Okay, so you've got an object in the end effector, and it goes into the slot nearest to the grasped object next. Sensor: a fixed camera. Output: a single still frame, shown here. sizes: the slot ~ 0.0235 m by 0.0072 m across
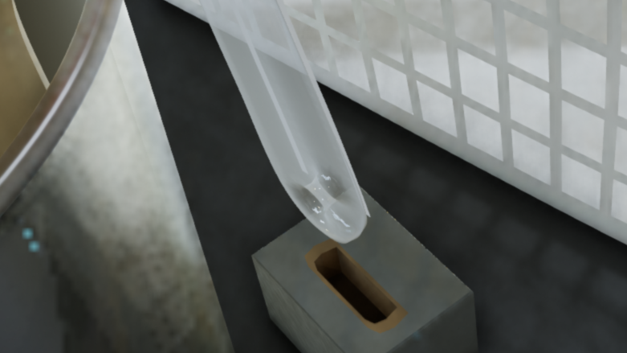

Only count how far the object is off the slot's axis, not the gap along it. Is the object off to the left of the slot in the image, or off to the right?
It's off to the left.
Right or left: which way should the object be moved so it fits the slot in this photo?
right
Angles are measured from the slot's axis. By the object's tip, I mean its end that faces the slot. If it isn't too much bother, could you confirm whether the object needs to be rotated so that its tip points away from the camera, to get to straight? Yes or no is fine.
Yes
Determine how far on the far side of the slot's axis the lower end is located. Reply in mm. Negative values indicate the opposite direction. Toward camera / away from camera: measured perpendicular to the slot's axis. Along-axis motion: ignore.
-1.3
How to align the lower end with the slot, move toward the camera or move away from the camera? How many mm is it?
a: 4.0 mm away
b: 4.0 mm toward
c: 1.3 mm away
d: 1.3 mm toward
c
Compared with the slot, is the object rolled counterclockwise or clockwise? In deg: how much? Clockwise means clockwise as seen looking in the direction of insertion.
Counterclockwise, 5.9°
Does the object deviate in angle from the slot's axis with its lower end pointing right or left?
Right
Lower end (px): [335, 230]
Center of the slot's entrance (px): [353, 285]
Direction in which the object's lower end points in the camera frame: [0.26, 0.61, 0.75]
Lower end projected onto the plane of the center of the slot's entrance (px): [348, 291]
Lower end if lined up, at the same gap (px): [340, 224]
